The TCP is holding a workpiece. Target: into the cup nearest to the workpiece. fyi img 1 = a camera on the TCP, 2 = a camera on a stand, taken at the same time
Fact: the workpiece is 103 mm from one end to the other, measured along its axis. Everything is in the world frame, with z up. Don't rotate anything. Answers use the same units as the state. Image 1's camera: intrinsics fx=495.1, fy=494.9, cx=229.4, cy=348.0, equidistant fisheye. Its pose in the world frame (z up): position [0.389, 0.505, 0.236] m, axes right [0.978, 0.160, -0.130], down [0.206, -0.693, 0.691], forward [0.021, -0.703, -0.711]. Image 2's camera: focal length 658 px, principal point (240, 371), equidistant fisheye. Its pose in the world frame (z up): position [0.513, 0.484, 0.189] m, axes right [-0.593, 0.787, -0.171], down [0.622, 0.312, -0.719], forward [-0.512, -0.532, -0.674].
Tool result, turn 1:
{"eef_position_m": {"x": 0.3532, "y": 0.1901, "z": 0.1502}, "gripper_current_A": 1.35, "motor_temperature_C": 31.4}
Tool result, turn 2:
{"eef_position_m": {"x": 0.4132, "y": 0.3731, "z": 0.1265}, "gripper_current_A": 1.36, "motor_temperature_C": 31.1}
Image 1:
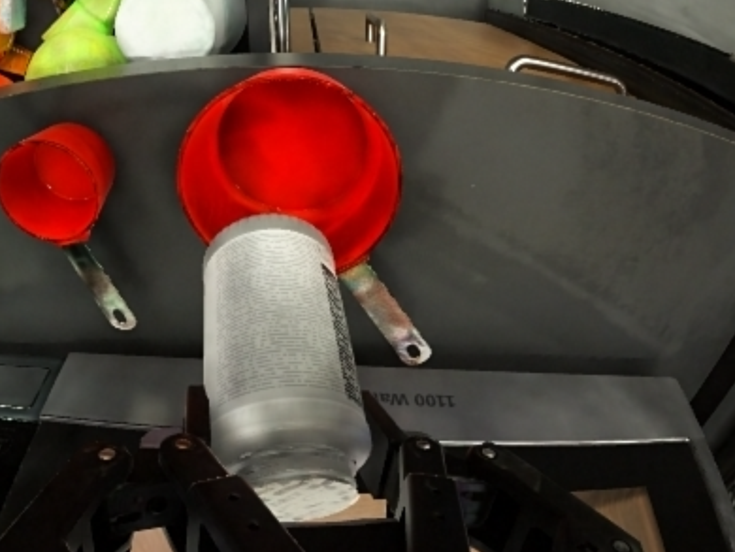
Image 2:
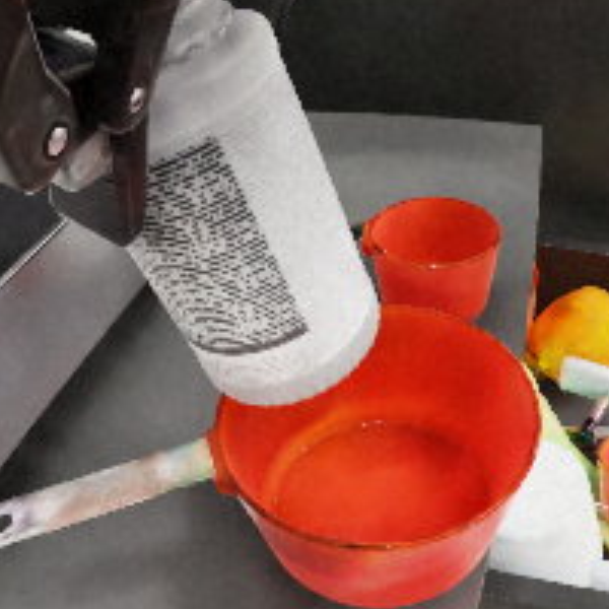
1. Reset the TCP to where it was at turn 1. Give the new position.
{"x": 0.3532, "y": 0.1901, "z": 0.1502}

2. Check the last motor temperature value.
31.1 C
